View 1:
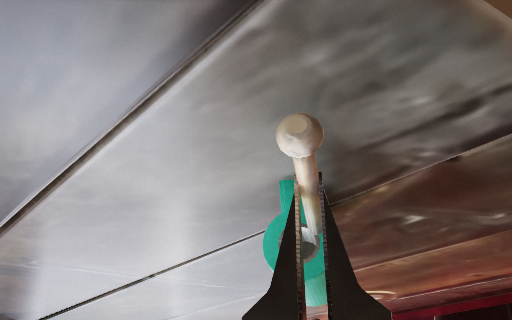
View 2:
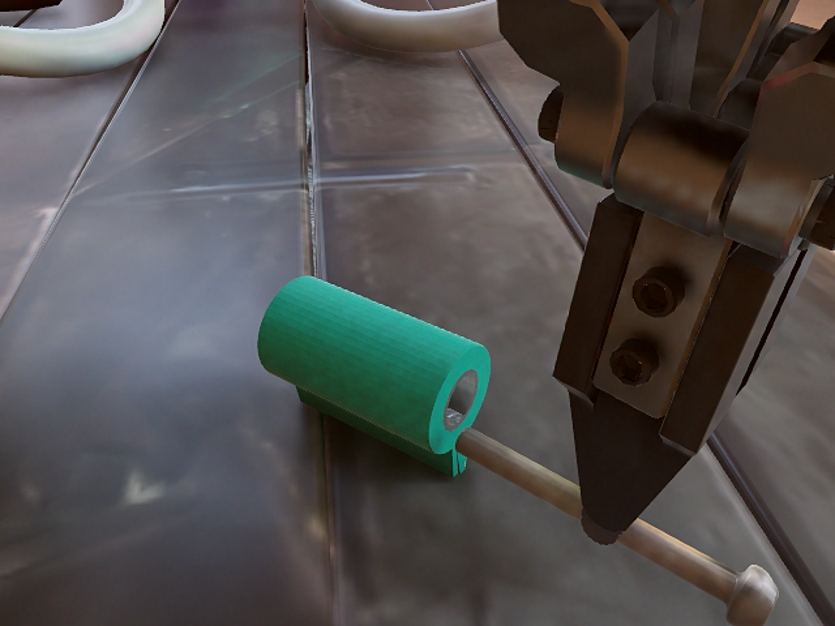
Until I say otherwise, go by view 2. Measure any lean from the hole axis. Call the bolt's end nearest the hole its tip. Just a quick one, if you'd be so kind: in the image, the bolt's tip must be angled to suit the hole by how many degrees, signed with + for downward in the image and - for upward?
+3°
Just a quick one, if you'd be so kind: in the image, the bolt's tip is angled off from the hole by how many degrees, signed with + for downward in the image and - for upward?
-3°
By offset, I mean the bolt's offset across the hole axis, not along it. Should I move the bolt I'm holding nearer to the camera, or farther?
I should move it farther.
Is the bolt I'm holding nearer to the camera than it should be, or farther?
It's nearer than it should be.
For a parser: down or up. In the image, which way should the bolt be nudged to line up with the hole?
up
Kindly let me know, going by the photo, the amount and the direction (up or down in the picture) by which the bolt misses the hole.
Down, 6.1 mm
